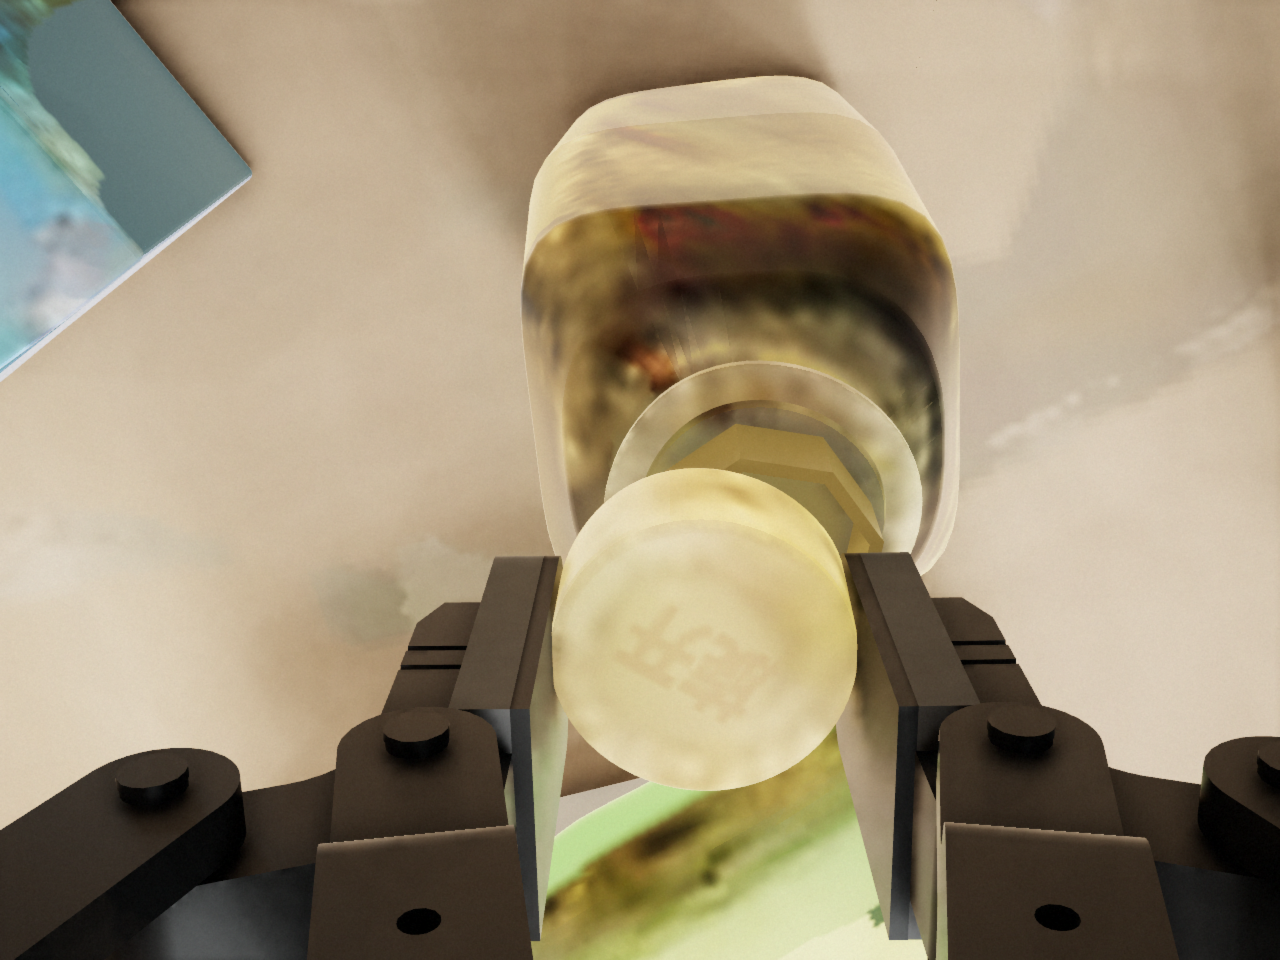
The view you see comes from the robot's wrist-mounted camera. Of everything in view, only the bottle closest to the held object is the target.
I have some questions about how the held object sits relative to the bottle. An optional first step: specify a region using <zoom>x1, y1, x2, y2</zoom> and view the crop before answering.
<zoom>350, 180, 1020, 850</zoom>
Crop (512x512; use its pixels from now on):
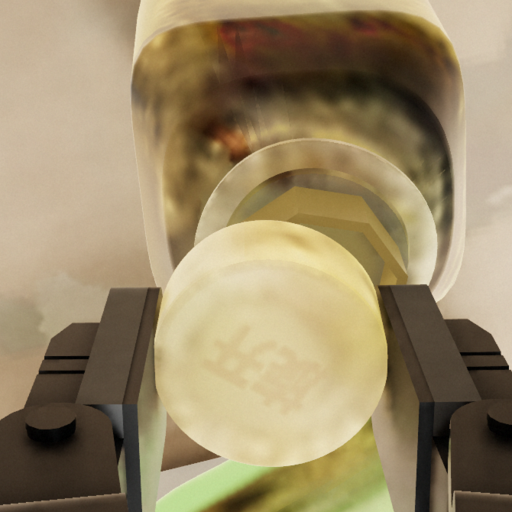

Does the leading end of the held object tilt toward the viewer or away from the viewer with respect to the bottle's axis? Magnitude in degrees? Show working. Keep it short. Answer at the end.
If it were straight, the held object would be seen about 27° from end-on
It's seen about 23° from end-on
Its tail end leans 27 - 23 = 4° toward the viewer, so its leading end points away from the viewer
Answer: away, 4°

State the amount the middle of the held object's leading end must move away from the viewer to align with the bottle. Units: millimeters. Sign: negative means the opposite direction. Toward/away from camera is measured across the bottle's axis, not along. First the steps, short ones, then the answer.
Leading end at (268, 320), bottle at (317, 295)
Gap along the axis ≈ 2.1 mm
Pushed straight on, it lands at (268, 313)
Its miss has a component of 12.7 px away from the viewer
Scale that way ≈ 6.57 px/mm
Offset = 12.7 / 6.57 = 1.9 mm
Answer: -1.9
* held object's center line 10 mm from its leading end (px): (273, 350)
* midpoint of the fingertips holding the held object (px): (269, 371)
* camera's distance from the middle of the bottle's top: 15.7 cm
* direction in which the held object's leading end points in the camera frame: [-0.01, -0.31, 0.95]
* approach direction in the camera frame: [0.01, -0.37, 0.93]
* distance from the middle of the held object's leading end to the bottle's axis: 7.3 mm
